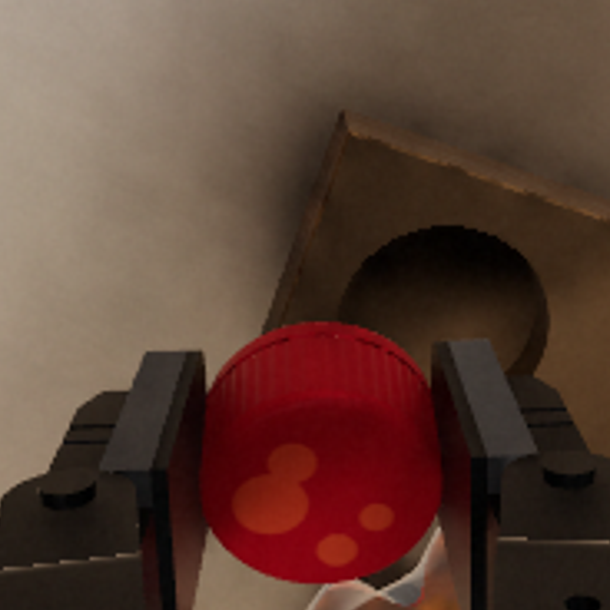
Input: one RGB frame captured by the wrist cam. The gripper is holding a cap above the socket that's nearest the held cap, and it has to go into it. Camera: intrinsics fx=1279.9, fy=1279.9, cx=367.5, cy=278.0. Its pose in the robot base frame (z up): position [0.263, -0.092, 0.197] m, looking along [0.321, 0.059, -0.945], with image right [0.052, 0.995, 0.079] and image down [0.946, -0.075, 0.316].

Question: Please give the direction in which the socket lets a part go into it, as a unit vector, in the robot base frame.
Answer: [0.00, 0.00, -1.00]

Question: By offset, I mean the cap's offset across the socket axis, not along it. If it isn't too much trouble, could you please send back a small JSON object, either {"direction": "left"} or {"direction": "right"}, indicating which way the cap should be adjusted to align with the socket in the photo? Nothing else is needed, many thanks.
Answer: {"direction": "right"}

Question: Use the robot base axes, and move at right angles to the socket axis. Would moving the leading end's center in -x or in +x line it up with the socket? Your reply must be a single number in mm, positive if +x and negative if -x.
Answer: 0.8

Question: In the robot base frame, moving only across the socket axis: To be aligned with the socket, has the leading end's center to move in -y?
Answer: no

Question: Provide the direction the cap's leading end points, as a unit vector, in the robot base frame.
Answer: [-0.19, 0.03, -0.98]

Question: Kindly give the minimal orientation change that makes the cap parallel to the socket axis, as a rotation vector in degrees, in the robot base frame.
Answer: [-2, -11, 0]

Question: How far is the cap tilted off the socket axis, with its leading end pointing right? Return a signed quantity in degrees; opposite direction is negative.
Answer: 3

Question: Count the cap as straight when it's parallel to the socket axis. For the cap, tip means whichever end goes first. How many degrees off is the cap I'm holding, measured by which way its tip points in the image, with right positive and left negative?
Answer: 3°

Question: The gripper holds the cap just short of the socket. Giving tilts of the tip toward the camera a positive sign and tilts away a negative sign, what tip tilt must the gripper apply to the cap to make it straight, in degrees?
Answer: -10°

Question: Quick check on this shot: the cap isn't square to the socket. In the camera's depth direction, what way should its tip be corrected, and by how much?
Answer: Away from the camera, 10°

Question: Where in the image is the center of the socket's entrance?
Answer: [443, 329]

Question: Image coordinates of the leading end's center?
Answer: [319, 419]

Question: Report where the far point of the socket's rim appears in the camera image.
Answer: [464, 423]

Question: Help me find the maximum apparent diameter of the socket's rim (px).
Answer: 215 px

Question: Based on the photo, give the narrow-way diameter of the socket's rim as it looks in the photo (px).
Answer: 198 px

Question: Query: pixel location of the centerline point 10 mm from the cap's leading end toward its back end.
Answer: [322, 467]

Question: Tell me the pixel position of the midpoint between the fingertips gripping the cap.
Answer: [321, 439]

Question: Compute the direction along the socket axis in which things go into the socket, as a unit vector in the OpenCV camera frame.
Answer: [-0.08, -0.32, 0.95]

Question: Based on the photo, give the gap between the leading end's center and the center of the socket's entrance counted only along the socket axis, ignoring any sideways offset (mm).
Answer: 30.2 mm

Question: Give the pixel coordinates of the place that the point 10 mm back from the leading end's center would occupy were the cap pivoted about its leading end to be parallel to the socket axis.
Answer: [323, 454]

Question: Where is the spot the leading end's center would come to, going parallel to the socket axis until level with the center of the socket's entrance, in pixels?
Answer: [310, 334]

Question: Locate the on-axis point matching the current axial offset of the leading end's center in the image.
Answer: [474, 412]
